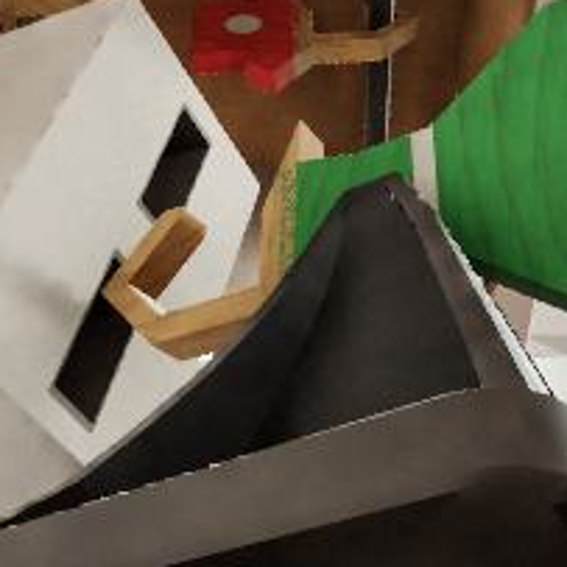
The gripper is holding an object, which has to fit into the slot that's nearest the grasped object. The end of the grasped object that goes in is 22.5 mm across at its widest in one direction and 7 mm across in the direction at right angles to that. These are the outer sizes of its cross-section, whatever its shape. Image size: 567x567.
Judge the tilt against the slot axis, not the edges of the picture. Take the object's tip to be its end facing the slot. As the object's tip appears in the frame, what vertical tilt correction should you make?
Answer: Tip tilted up

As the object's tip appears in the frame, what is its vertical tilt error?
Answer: Tip tilted down

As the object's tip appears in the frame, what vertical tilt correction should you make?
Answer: Tip tilted up

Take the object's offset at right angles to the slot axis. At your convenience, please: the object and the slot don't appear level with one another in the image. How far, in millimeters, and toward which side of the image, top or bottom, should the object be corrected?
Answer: Toward the bottom, 5.1 mm

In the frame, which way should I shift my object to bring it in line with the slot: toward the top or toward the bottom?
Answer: bottom

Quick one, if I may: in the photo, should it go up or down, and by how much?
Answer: Down, 5.1 mm

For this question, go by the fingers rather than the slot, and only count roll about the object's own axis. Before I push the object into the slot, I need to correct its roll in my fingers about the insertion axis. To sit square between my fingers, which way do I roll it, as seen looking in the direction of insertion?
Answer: Clockwise

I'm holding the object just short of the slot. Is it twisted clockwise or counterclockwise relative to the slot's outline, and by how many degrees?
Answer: Counterclockwise, 15 degrees.
